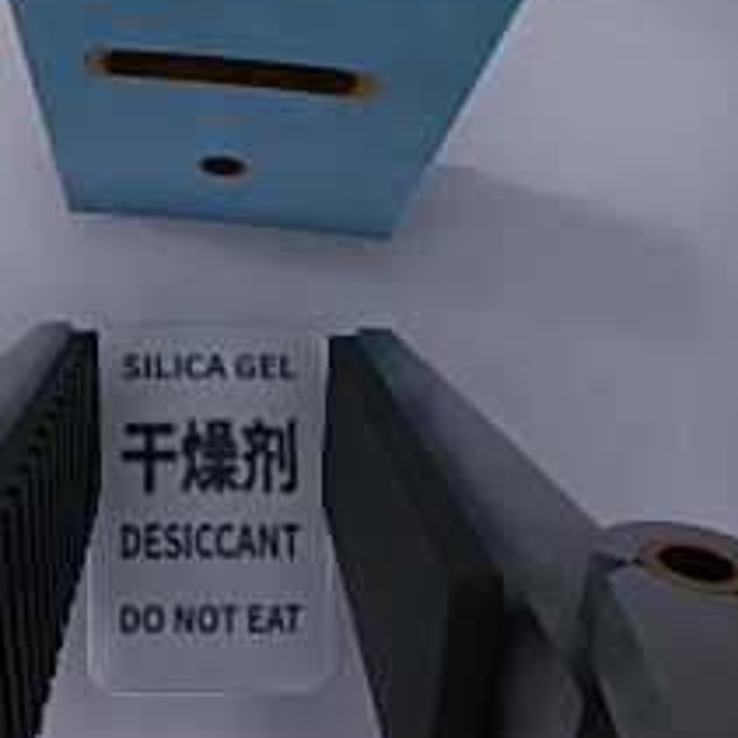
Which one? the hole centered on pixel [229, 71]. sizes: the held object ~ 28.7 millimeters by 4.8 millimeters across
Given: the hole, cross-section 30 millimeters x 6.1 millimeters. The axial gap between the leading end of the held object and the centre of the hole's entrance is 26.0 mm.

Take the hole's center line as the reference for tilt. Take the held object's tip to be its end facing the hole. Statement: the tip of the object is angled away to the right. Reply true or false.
false
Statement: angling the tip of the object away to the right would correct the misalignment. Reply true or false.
true
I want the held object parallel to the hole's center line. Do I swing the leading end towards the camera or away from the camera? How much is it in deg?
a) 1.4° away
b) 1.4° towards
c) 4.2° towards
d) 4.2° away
c
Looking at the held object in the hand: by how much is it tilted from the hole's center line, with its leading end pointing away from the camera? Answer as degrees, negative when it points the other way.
4.2
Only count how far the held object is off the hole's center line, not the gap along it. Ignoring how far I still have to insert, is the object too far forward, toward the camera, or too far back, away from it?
It's too far back.
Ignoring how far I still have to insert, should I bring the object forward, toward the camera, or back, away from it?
I should bring it forward.
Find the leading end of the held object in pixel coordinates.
[209, 322]
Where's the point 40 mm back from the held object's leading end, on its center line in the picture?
[210, 649]
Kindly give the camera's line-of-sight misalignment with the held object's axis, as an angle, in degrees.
69.3°
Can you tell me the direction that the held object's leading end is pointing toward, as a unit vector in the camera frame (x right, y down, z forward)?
[-0.01, -0.99, 0.12]
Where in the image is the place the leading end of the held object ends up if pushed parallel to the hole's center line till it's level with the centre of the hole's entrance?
[227, 136]
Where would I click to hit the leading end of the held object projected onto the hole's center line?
[209, 277]
